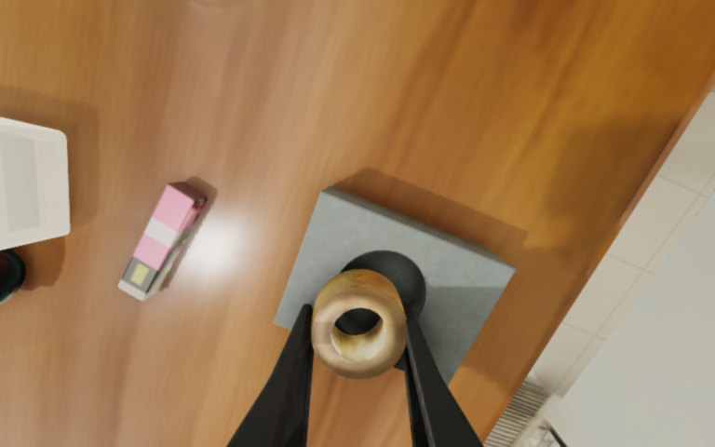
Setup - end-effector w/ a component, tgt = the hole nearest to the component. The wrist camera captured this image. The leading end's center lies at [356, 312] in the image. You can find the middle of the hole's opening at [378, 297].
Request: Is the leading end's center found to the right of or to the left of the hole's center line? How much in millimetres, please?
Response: 10.7 mm left

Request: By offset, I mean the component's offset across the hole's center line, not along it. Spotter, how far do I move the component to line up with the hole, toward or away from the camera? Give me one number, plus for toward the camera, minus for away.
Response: +7.6 mm
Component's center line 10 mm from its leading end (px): [355, 324]
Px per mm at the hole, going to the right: 2.1
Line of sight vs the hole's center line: 29 deg
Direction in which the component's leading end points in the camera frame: [0.02, -0.23, 0.97]
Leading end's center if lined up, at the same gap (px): [378, 298]
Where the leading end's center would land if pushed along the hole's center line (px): [356, 311]
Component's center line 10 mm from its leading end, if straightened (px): [355, 324]
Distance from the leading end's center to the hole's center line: 13.1 mm
